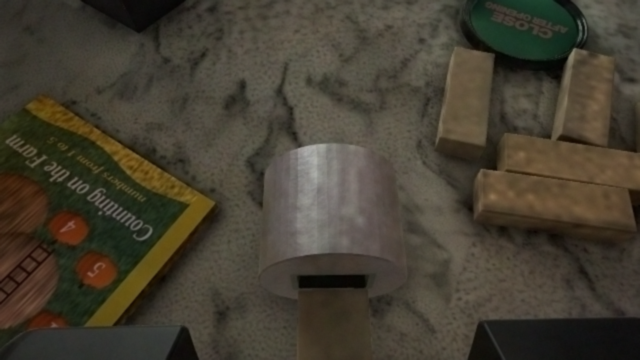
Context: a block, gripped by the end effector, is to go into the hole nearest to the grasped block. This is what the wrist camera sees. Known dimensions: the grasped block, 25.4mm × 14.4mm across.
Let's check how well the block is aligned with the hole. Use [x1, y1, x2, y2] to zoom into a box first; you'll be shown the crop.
[270, 240, 390, 360]
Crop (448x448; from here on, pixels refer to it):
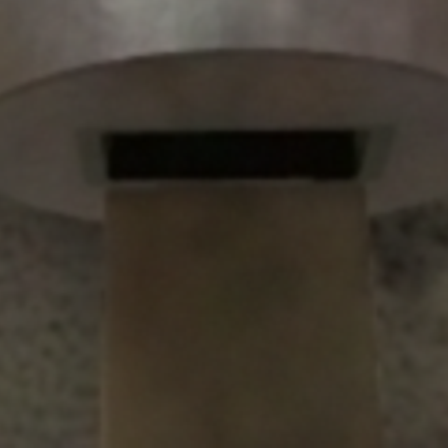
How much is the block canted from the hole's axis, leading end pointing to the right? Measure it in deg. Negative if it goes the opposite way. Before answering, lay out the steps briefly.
Leading end at (236, 202)
20 mm back along its center line: (241, 413)
If it were straight, that would be at (241, 414)
The difference has a component of 0.1 px to the left
At about 10.67 px/mm, that's 0.1 / 10.67 = 0.0 mm
Its tail end leans asin(0.0 / 20) = 0° that way
Answer: 0
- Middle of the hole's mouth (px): (234, 156)
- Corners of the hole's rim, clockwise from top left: (99, 132), (372, 128), (358, 177), (107, 181)
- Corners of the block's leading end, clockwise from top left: (103, 183), (366, 177), (359, 220), (115, 226)
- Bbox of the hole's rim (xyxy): [99, 128, 372, 181]
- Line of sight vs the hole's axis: 72°
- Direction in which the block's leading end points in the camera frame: [-0.01, -0.85, 0.52]
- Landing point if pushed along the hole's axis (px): (234, 147)
